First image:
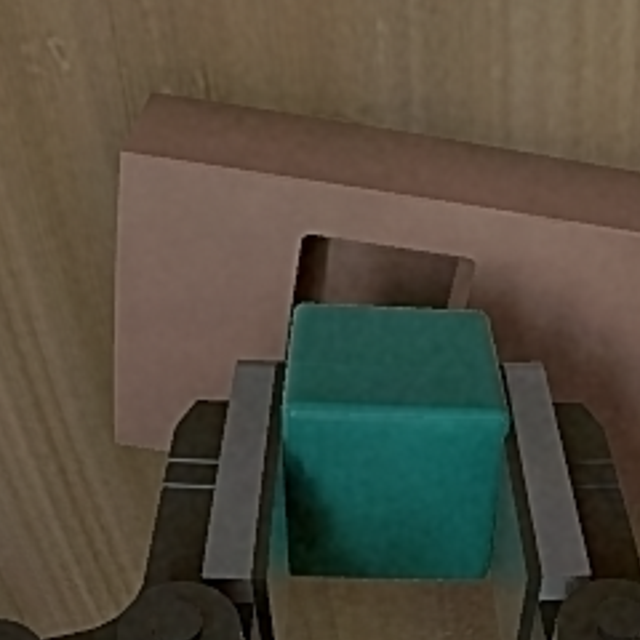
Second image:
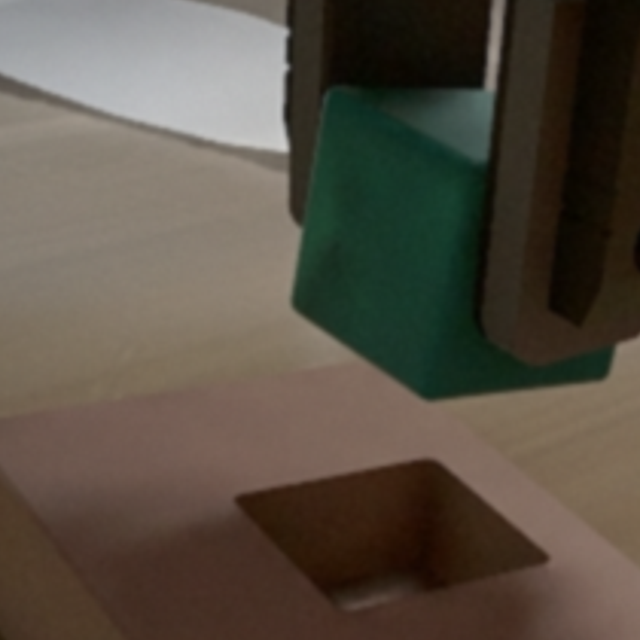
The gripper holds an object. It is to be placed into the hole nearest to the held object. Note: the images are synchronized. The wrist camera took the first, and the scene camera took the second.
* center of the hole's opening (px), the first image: [375, 319]
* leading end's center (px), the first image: [386, 387]
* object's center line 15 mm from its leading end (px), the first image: [389, 451]
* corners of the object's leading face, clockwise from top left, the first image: [294, 298], [489, 307], [470, 465], [293, 459]
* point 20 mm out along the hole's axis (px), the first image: [375, 399]
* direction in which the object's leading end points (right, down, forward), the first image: [-0.13, -0.43, 0.89]
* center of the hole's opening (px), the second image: [390, 528]
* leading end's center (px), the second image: [448, 347]
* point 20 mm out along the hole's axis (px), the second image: [404, 372]
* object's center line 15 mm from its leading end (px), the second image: [475, 219]
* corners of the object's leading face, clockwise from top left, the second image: [283, 309], [468, 297], [612, 385], [424, 407]
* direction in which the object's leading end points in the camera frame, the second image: [-0.21, 0.88, 0.42]
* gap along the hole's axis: 22.7 mm
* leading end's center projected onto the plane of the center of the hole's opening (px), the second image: [430, 524]
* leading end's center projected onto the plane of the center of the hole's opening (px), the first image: [386, 295]
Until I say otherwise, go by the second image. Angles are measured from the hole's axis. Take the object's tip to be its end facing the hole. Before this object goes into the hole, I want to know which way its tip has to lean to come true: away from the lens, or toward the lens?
Away from the lens
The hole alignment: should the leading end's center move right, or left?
left
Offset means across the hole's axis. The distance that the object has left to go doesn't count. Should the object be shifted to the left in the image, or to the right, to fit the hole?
It should be shifted to the left.
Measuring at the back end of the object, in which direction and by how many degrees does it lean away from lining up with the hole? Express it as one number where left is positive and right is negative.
-6°
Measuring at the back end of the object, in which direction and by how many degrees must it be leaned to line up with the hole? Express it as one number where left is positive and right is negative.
+6°
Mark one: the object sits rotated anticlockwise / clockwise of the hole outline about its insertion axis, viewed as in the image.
anticlockwise
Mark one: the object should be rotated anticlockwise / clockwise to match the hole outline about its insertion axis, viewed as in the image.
clockwise
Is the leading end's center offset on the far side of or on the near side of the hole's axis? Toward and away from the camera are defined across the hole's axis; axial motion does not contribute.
far side
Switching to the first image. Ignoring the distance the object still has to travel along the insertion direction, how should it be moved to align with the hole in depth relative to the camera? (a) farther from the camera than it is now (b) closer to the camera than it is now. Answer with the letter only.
a
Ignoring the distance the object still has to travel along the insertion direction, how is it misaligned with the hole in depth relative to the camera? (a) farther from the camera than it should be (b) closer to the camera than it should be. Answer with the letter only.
b
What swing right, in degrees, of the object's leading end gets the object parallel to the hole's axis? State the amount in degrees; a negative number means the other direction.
1
